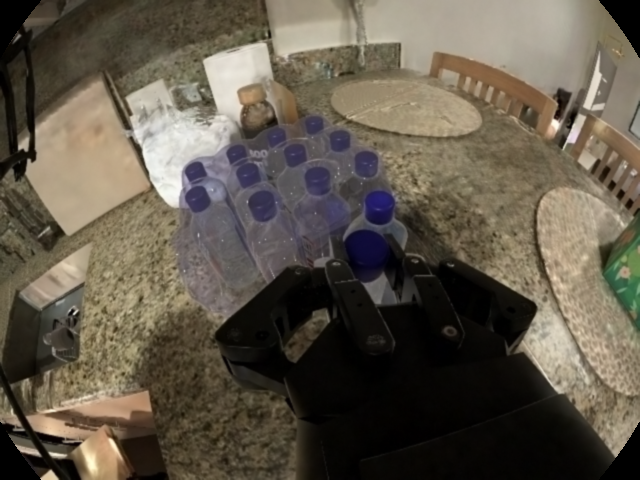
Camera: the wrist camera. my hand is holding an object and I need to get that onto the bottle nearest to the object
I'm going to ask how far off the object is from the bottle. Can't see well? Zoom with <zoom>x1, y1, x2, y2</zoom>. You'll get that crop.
<zoom>330, 220, 430, 320</zoom>
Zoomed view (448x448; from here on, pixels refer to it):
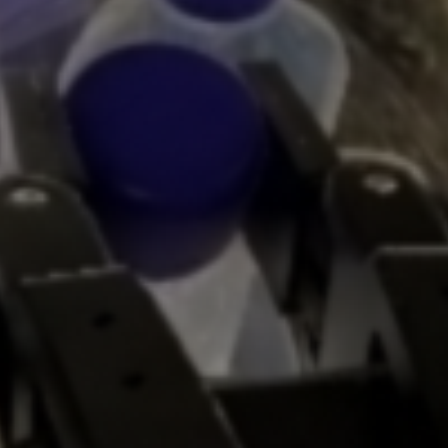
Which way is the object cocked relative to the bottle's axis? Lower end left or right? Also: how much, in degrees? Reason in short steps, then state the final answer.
Lower end at [145, 195]
20 mm back along its center line: [166, 116]
If it were straight, that would be at [152, 113]
The difference has a component of 14.8 px right
At about 7.46 px/mm, that's 14.8 / 7.46 = 2.0 mm
Its top leans asin(2.0 / 20) = 6° that way, so its lower end points left
So: left, 6 degrees
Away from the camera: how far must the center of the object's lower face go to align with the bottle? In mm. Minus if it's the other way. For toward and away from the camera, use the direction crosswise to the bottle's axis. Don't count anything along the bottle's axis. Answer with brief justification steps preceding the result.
Lower end at [145, 195], bottle at [156, 248]
Gap along the axis ≈ 21.0 mm
Pushed straight on, it lands at [139, 265]
Its miss has a component of 18.4 px toward the camera
Scale that way ≈ 5.28 px/mm
Offset = 18.4 / 5.28 = 3.5 mm
So: 3.5
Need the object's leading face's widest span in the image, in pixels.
197 px
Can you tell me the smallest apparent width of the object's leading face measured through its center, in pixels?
165 px
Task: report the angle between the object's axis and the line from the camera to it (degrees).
33 degrees
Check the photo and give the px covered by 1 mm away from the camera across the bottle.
5.2
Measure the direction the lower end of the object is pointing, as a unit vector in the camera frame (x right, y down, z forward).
[0.00, 0.61, 0.80]
